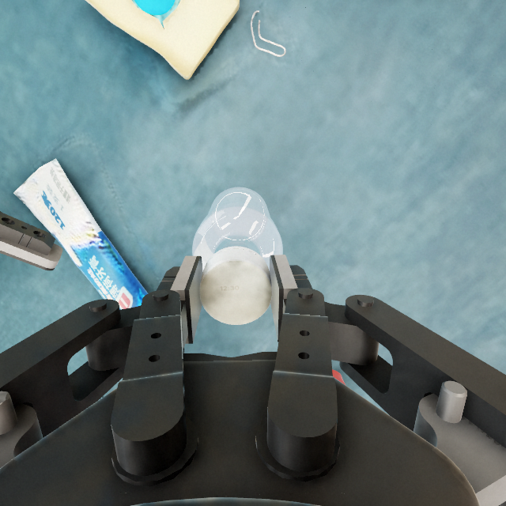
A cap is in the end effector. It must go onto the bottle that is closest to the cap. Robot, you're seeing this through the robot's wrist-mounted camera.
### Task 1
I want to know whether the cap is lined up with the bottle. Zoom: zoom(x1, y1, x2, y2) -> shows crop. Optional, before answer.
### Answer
zoom(190, 220, 310, 340)
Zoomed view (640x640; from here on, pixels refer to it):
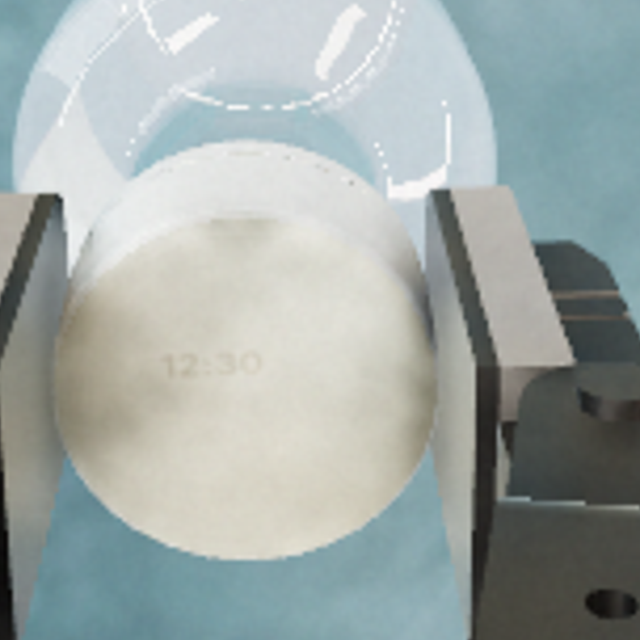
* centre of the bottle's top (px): x=252, y=239
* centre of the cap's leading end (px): x=249, y=306
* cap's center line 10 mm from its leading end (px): x=246, y=356
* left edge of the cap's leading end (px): x=70, y=296
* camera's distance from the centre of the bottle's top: 18.8 cm
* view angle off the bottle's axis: 17°
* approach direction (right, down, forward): [-0.02, -0.26, 0.96]
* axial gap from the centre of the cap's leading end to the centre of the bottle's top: 21.5 mm
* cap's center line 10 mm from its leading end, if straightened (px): x=246, y=346
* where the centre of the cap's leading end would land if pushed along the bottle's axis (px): x=253, y=235
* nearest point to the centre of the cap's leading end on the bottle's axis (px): x=247, y=310
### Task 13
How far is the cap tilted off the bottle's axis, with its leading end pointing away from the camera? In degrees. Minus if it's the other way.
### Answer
-5
